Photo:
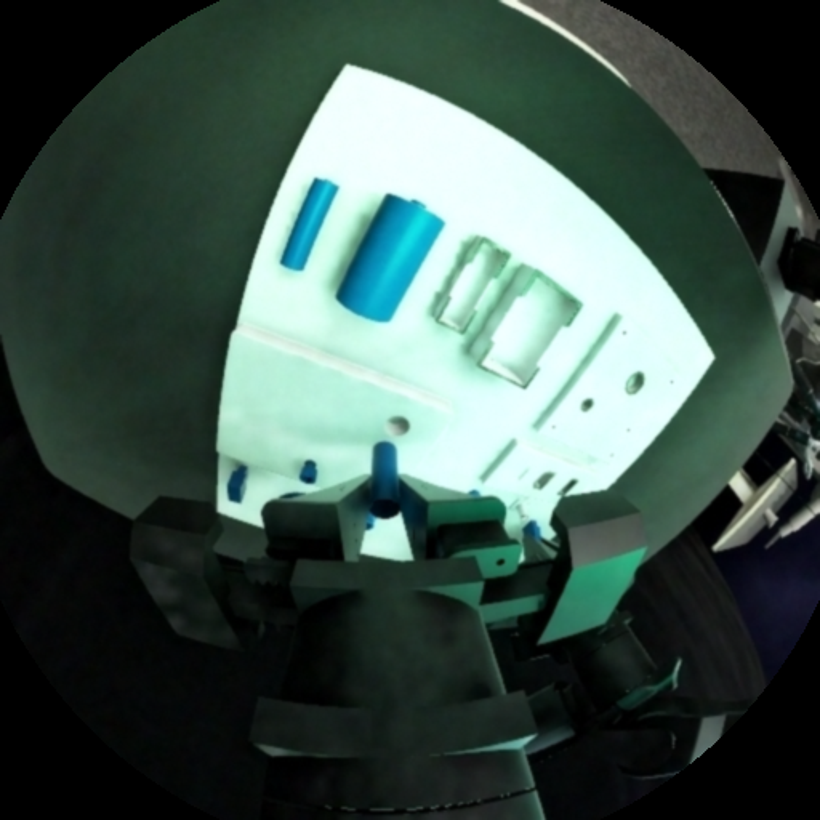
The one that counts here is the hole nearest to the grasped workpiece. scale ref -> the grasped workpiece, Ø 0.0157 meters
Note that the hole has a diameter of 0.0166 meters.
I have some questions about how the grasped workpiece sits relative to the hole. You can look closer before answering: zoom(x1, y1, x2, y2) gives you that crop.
zoom(300, 390, 470, 560)
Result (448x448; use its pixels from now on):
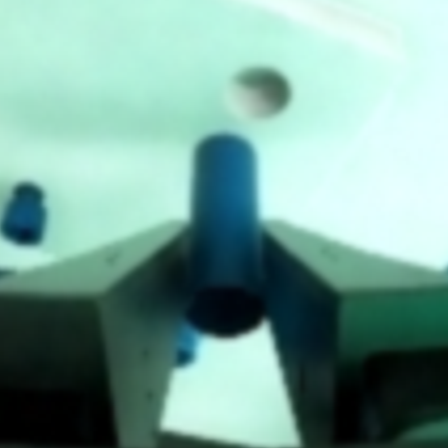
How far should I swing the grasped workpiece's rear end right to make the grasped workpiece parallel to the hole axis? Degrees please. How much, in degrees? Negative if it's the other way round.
0
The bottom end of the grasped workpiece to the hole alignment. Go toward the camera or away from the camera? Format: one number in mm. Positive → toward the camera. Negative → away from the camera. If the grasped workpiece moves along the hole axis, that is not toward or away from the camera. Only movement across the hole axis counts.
6
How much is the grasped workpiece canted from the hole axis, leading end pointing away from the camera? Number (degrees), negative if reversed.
4
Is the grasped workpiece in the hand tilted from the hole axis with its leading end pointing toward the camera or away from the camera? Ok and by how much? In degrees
Away, 4 degrees
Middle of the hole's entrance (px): (257, 94)
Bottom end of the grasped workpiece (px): (224, 158)
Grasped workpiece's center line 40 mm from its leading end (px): (224, 281)
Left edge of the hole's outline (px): (223, 95)
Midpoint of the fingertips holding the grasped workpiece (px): (228, 235)
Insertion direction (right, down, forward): [-0.07, -0.57, 0.82]
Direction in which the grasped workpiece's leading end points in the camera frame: [-0.06, -0.51, 0.85]
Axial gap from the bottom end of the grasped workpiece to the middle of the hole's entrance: 17 mm
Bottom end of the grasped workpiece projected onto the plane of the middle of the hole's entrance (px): (224, 112)
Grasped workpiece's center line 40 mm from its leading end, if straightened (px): (226, 290)
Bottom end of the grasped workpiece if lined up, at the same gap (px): (259, 139)
